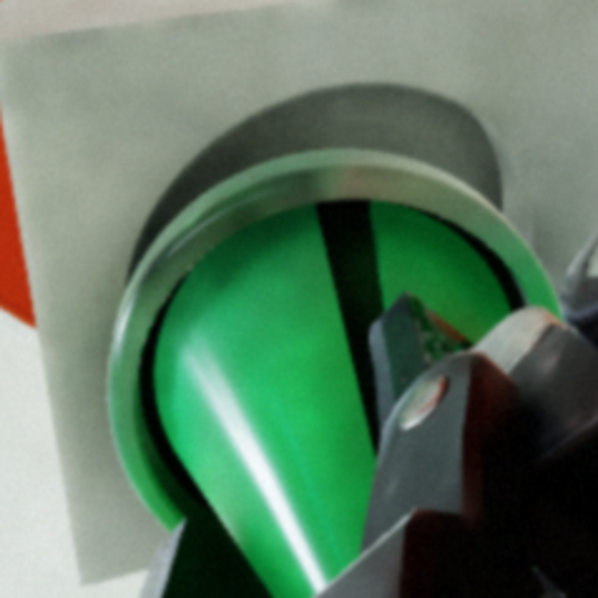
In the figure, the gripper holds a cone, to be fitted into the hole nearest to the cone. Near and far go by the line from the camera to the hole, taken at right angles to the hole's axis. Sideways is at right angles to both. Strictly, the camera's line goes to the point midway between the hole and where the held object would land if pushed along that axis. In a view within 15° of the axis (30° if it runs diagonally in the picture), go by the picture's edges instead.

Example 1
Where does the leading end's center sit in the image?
(335, 360)

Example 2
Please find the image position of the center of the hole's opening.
(340, 282)

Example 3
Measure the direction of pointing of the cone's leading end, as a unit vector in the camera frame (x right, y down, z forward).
[-0.10, -0.22, 0.97]

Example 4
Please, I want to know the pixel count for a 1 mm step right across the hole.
6.1

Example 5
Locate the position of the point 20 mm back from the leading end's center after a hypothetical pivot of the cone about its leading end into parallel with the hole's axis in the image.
(382, 448)

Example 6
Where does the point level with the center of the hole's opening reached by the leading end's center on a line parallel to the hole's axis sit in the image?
(316, 325)

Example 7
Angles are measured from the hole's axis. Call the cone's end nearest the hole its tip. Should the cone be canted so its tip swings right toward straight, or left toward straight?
Left

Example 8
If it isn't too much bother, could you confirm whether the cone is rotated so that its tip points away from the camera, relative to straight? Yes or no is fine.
Yes

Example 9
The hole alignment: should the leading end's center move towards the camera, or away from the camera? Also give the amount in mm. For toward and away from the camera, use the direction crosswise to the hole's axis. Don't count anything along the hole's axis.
5.2 mm towards

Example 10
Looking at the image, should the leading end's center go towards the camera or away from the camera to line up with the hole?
Towards
